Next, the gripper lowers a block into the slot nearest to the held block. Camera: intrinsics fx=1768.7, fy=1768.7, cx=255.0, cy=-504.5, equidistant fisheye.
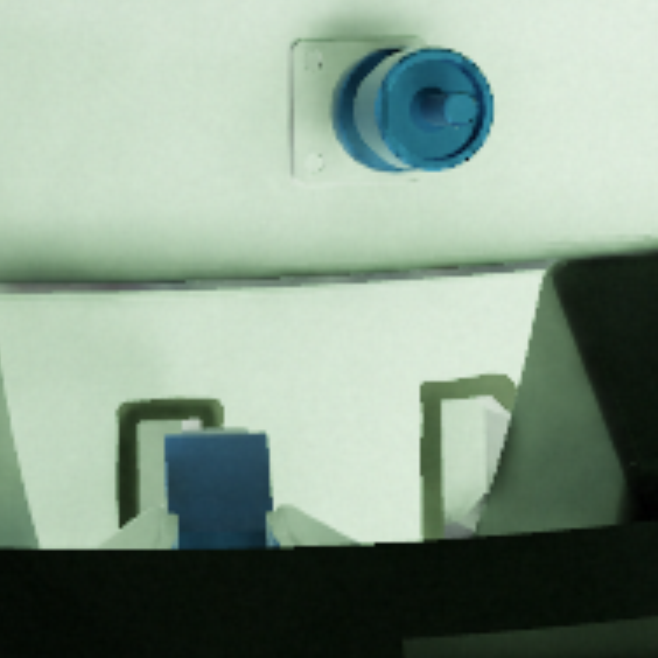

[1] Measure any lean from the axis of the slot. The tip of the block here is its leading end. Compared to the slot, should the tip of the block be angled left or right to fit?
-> Left.

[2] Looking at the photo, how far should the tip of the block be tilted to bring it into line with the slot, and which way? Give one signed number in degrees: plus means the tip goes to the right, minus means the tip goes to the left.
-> -12°

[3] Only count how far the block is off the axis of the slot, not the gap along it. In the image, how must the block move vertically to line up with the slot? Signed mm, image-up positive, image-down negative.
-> -3.8 mm
